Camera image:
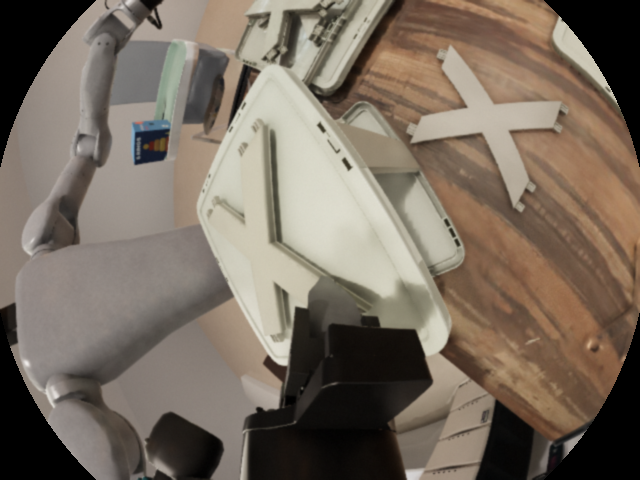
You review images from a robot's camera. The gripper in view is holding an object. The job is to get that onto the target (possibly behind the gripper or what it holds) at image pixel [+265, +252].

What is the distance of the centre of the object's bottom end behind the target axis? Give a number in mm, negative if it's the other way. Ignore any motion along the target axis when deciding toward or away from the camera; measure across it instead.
-10
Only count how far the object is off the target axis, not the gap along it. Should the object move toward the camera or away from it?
away
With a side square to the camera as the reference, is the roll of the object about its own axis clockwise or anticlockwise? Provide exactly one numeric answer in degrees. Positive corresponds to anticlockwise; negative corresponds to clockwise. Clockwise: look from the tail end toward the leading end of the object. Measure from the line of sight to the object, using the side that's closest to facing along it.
12
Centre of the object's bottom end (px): [266, 250]
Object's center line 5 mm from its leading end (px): [262, 252]
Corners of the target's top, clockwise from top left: [270, 55], [456, 351], [275, 365], [194, 208]
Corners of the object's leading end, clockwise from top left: [264, 117], [380, 319], [274, 340], [210, 213]
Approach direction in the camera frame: [0.62, -0.27, 0.74]
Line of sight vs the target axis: 57°
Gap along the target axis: 5 mm
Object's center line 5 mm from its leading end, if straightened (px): [262, 252]
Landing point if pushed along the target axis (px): [270, 248]
